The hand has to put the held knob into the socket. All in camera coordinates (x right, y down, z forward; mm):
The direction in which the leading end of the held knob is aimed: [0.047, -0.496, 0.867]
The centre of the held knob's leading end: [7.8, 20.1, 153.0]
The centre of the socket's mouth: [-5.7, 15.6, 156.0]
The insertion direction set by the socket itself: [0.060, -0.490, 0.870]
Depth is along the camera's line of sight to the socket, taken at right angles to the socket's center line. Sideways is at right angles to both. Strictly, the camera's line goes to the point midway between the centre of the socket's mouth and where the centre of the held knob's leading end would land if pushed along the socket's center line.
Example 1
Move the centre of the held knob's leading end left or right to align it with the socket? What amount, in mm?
14 mm left
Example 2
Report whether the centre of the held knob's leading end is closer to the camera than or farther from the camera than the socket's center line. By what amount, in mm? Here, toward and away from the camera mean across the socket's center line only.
1 mm farther
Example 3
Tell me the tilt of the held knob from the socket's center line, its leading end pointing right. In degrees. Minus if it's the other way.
-1
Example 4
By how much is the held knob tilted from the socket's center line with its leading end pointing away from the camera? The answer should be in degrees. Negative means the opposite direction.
0
